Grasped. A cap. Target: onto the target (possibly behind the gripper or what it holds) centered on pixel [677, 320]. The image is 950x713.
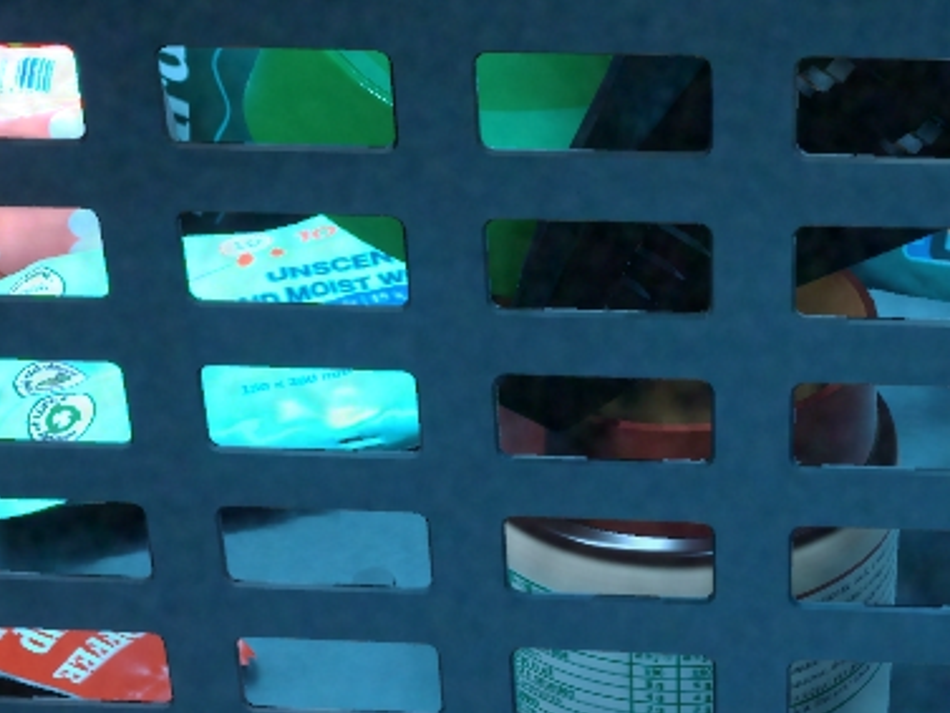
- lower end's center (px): (462, 168)
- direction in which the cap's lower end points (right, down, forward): [-0.35, 0.78, 0.52]
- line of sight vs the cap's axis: 63°
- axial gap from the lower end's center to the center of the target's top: 21.9 mm
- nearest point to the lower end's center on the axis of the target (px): (676, 190)
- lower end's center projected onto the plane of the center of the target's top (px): (468, 296)
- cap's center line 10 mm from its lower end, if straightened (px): (459, 107)

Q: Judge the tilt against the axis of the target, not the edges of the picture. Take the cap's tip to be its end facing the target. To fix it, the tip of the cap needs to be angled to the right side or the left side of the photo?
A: It needs to be angled to the right side.

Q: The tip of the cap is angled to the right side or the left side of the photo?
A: It is angled to the left side.

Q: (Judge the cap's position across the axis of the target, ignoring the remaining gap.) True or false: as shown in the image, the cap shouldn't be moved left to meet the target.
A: True

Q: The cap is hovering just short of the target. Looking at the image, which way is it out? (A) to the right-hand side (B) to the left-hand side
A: B

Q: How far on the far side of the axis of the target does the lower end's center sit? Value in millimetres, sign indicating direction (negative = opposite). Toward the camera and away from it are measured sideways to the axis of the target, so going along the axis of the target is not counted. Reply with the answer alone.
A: 8.5

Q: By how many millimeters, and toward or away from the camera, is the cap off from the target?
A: 8.5 mm away from the camera.

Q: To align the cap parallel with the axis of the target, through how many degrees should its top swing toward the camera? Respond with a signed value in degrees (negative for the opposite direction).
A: 0
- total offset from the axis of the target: 32.1 mm
